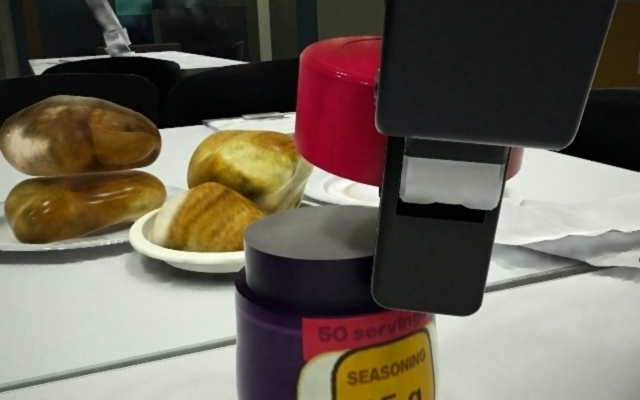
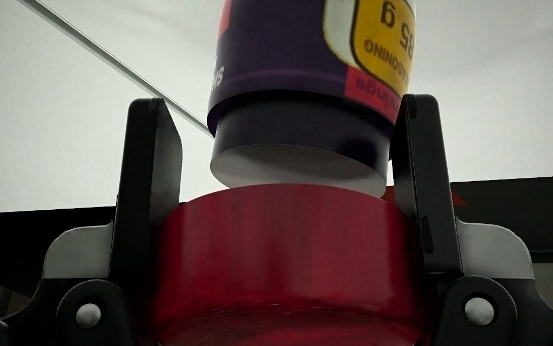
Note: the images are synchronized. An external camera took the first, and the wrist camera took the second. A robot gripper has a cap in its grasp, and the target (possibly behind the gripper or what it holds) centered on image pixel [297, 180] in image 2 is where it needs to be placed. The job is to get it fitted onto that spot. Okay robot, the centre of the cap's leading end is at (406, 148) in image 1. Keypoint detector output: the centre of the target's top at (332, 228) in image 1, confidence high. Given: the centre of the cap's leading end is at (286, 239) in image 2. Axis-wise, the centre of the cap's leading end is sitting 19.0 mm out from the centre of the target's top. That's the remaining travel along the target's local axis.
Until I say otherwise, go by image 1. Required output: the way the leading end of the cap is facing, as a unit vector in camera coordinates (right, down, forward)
[-0.06, 0.91, 0.40]
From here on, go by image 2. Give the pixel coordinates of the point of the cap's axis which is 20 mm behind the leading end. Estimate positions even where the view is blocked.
(286, 339)
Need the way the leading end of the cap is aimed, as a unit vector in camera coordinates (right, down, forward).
[0.00, -0.88, 0.47]
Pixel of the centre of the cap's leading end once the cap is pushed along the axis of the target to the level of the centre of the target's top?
(298, 152)
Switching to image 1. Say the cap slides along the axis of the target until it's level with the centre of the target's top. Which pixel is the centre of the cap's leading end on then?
(406, 229)
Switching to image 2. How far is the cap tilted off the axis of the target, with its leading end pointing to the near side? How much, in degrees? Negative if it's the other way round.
-7
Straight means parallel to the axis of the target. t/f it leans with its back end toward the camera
true
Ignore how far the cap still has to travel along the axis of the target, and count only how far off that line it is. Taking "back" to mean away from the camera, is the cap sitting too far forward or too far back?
too far forward
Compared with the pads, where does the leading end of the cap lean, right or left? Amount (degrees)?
0 degrees
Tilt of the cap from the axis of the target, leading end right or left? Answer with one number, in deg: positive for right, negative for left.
-8
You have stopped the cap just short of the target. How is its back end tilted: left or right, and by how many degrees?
Right, 8°
